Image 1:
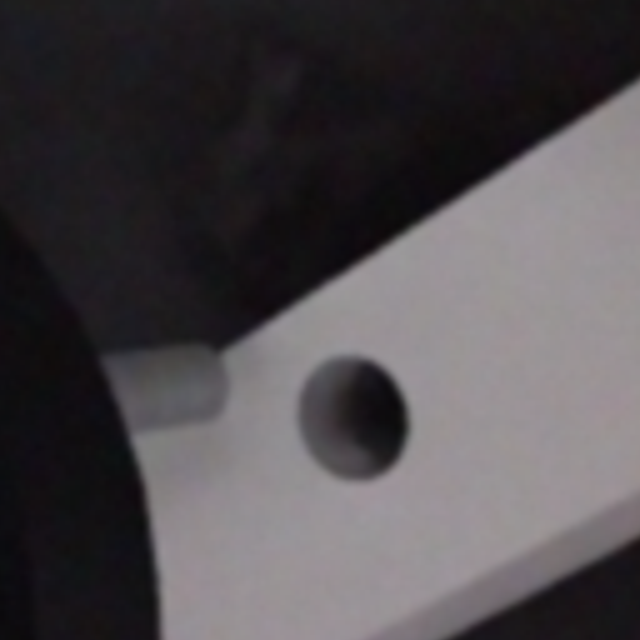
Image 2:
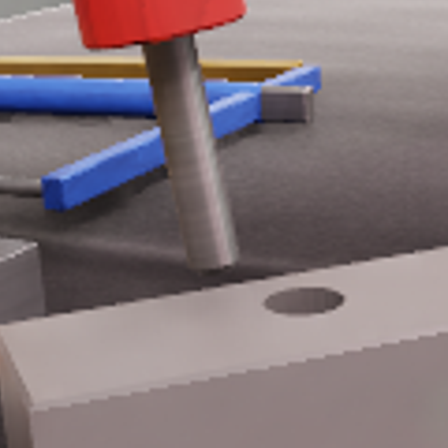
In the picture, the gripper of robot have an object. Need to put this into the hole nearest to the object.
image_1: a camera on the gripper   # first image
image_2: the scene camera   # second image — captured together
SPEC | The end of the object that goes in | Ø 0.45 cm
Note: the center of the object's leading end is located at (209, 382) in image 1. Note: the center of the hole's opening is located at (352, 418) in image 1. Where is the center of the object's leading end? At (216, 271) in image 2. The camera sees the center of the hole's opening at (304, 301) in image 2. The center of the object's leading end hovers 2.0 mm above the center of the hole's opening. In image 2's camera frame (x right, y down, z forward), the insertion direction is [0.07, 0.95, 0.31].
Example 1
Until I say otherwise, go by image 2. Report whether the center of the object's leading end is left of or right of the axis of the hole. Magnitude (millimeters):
Left, 7.3 mm

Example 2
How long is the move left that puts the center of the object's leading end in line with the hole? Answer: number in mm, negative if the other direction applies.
-7.3

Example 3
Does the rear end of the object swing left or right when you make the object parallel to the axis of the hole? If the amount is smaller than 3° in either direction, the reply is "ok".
Right

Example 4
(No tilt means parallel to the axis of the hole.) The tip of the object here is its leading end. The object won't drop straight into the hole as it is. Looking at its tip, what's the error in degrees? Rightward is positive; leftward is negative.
+7°

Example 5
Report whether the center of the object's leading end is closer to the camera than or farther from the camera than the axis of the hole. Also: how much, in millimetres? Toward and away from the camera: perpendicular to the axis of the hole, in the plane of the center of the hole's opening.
Farther, 3.6 mm

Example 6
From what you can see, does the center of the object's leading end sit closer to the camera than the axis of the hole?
No

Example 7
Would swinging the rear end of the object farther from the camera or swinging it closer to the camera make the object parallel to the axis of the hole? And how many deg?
Closer, 3°

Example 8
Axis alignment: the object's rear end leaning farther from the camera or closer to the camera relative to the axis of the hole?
Farther

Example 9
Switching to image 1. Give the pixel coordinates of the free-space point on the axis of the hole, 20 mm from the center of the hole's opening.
(140, 473)

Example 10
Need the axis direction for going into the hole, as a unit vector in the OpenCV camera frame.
[0.67, -0.12, 0.74]

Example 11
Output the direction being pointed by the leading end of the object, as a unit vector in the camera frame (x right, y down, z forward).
[0.76, -0.09, 0.64]

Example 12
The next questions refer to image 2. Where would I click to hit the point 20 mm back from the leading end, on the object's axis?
(168, 43)

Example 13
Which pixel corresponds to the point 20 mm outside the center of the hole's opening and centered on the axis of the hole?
(289, 66)

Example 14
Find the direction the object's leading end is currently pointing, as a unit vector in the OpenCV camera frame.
[0.20, 0.95, 0.26]

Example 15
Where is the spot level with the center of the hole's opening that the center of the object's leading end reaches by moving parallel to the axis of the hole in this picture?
(218, 293)

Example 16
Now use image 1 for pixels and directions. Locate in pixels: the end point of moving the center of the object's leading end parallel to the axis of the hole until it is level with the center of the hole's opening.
(229, 378)

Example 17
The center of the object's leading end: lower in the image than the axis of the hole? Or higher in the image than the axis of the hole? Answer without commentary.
Higher

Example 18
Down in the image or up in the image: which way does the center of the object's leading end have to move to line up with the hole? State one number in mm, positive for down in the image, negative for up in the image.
3.8
